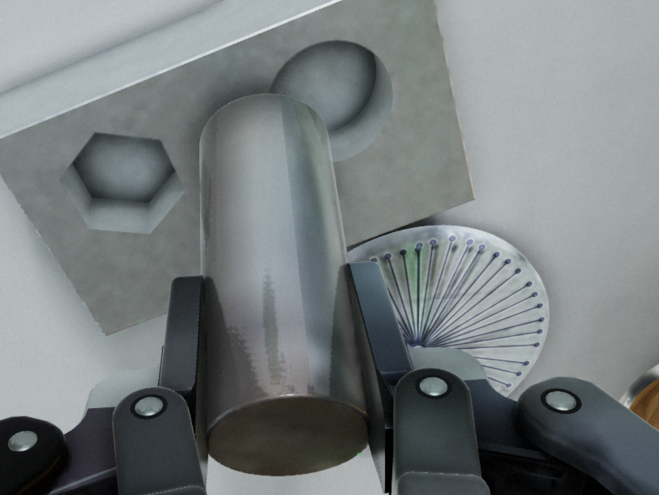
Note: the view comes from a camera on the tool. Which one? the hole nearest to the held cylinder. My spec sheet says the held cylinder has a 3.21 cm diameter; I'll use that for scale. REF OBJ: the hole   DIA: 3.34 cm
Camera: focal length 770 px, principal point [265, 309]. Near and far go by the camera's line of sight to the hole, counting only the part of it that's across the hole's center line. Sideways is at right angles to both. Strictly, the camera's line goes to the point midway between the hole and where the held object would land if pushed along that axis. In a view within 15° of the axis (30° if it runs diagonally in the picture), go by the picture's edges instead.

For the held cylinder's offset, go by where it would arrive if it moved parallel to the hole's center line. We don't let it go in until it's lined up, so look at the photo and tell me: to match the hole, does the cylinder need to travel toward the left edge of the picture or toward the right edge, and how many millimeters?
Toward the right edge, 19.2 mm

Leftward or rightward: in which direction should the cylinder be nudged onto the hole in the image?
Rightward

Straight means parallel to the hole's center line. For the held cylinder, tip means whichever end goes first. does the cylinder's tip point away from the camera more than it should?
no

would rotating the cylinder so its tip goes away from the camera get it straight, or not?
yes

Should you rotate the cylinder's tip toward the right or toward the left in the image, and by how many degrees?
Toward the left, 9°

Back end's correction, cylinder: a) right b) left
a
